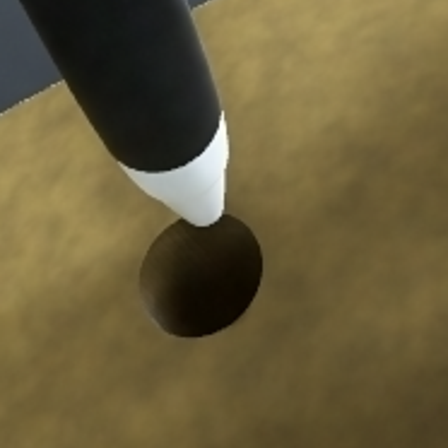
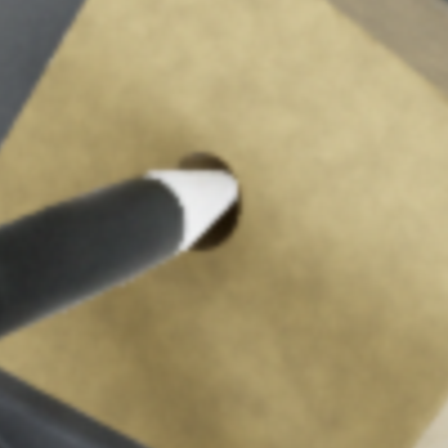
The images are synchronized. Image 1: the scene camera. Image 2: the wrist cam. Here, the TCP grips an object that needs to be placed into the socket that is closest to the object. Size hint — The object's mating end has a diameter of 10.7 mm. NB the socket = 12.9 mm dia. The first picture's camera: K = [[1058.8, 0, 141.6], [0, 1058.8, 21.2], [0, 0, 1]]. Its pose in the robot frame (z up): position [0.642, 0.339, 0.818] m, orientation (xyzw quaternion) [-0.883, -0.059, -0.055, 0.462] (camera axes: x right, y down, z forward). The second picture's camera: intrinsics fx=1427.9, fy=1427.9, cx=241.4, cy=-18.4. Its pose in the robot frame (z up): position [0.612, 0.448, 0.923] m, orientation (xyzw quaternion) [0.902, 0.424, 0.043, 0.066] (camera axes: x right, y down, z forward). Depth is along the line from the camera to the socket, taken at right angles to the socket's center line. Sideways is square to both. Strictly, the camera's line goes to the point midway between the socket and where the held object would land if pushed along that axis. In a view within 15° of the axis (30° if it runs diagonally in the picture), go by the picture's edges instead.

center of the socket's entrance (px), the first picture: [199, 272]
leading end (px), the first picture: [203, 208]
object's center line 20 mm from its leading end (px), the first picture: [156, 107]
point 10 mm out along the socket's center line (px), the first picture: [157, 228]
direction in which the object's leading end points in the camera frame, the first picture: [0.24, 0.56, 0.79]
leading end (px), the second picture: [224, 187]
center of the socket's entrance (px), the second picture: [200, 201]
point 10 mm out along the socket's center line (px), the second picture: [155, 203]
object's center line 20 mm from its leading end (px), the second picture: [141, 222]
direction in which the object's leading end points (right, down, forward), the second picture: [0.48, -0.08, 0.87]
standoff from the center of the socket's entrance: 2.2 mm
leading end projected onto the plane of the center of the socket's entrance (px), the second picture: [234, 186]
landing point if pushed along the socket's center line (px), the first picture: [211, 218]

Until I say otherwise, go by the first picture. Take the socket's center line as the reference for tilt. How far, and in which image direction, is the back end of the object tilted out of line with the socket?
6° to the right

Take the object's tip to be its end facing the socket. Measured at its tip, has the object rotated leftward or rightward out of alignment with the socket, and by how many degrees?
Leftward, 6°

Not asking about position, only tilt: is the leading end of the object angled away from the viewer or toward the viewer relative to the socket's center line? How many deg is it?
away, 9 degrees

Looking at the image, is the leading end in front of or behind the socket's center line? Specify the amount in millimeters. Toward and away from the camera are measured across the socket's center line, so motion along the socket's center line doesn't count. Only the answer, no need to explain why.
behind, 3.6 mm

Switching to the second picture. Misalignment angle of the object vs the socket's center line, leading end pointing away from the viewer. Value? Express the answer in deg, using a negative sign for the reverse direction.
3

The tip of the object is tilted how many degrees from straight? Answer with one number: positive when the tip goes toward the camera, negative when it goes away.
-3°

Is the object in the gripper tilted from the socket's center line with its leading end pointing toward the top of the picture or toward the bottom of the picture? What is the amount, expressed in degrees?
up, 10 degrees

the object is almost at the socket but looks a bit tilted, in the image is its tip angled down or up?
its tip is angled up.
